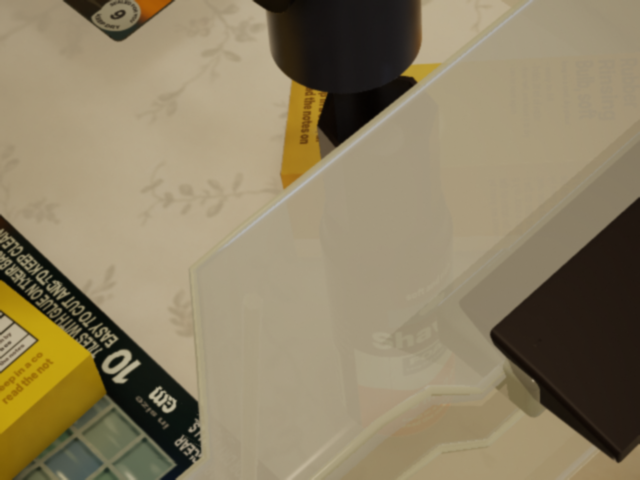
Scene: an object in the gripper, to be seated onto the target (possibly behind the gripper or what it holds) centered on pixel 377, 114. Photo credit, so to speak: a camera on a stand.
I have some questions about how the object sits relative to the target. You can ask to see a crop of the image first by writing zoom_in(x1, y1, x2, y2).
zoom_in(170, 0, 510, 340)
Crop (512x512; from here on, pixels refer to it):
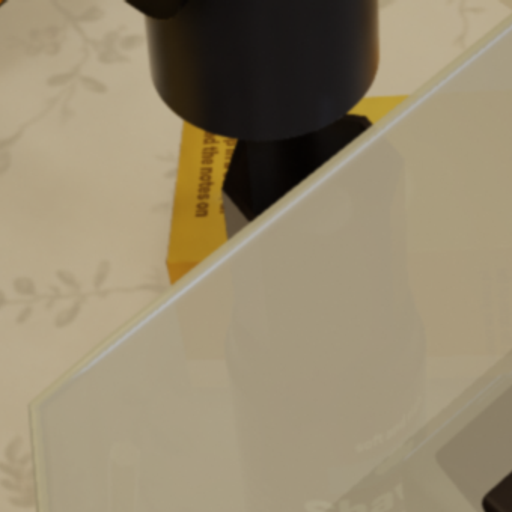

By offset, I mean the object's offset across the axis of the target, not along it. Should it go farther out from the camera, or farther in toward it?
Farther in toward the camera, 3.2 mm.

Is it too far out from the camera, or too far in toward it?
Too far out from the camera, 3.2 mm.

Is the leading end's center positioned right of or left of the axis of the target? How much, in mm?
left, 6.0 mm

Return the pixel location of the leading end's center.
x=264, y=57

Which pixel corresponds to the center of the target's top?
x=312, y=173

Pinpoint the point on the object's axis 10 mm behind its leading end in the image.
x=261, y=8

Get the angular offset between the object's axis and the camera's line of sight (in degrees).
45 deg

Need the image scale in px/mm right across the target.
6.4

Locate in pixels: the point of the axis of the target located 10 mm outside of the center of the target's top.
x=309, y=129

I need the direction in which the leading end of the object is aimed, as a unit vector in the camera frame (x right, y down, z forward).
[0.06, 0.62, 0.79]

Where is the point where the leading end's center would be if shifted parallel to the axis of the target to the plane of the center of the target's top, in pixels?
x=273, y=161

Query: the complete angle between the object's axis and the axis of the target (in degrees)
1 deg
